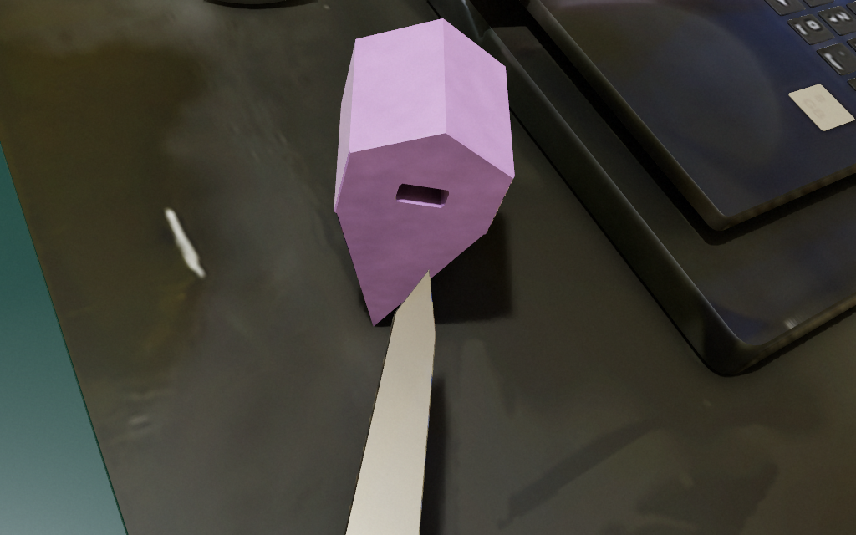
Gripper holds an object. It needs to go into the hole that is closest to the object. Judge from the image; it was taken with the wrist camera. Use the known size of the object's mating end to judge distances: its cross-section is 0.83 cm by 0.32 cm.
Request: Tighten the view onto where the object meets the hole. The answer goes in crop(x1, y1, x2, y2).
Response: crop(300, 100, 530, 330)
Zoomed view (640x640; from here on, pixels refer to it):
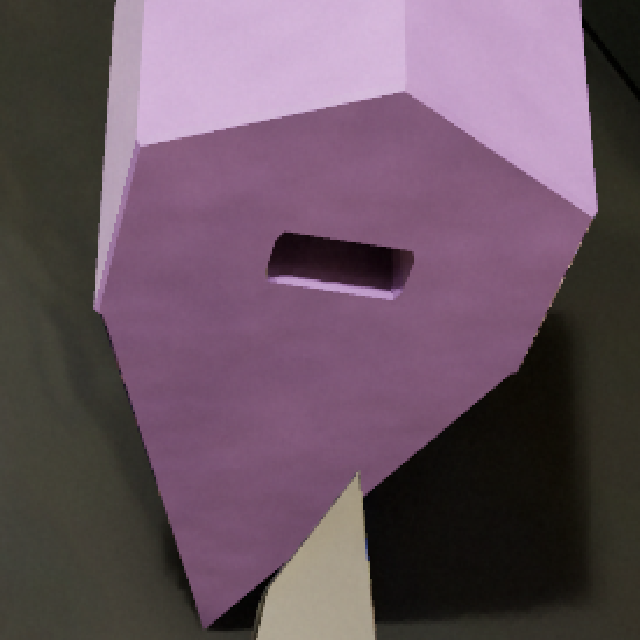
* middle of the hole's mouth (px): (339, 266)
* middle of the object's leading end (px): (355, 477)
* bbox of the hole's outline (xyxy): [262, 230, 418, 300]
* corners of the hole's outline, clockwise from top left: (278, 230), (418, 251), (398, 300), (262, 280)
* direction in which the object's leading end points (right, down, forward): [0.20, -0.80, 0.57]
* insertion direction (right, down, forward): [-0.01, -0.82, 0.57]
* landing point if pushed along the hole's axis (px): (353, 294)

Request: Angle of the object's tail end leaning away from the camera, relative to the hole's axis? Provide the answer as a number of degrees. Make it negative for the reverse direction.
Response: -1

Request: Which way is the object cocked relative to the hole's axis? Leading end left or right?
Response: right

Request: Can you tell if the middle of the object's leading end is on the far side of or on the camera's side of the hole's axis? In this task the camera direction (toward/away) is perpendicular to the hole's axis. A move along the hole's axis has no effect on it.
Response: far side

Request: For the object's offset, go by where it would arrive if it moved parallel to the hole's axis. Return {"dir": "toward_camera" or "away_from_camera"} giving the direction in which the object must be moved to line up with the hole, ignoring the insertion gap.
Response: {"dir": "toward_camera"}

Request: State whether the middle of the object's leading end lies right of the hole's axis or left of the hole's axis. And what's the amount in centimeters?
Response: right, 0.11 cm
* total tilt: 12°
